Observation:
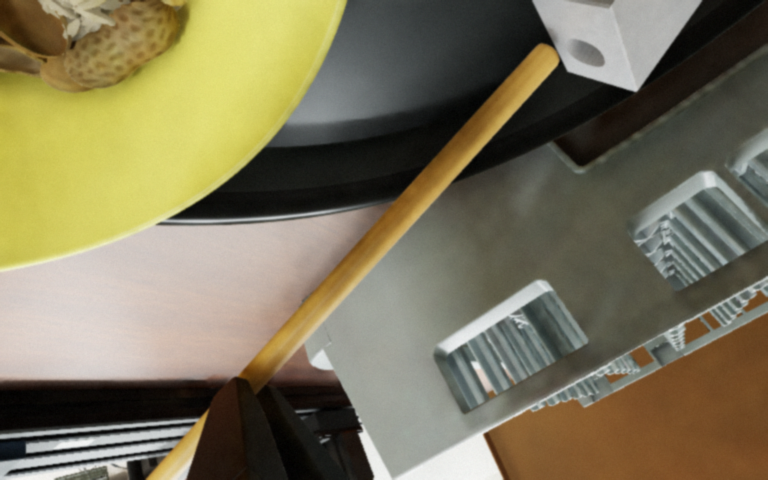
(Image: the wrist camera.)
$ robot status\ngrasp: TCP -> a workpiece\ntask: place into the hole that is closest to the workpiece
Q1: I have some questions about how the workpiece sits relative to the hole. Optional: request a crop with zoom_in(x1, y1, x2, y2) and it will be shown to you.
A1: zoom_in(460, 0, 650, 190)
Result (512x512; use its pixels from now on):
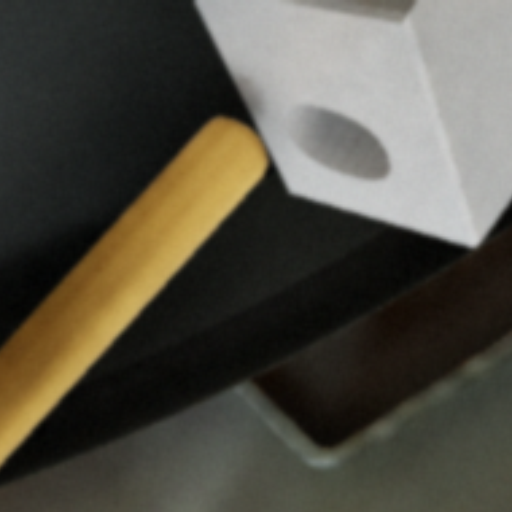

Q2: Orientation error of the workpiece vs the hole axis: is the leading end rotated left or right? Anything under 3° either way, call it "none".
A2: Right

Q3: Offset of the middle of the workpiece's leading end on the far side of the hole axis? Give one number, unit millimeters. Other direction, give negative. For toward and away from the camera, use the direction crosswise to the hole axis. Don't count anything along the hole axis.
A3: +2

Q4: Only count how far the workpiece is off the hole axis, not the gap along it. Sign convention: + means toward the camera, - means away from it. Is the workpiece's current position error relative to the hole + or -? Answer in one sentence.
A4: The error is -.
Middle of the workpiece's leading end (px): (244, 139)
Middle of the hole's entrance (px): (335, 142)
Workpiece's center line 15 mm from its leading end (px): (132, 262)
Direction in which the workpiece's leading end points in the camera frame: [0.67, -0.73, -0.12]
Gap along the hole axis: 3 mm
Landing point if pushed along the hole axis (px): (262, 112)
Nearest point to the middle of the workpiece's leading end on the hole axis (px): (317, 169)
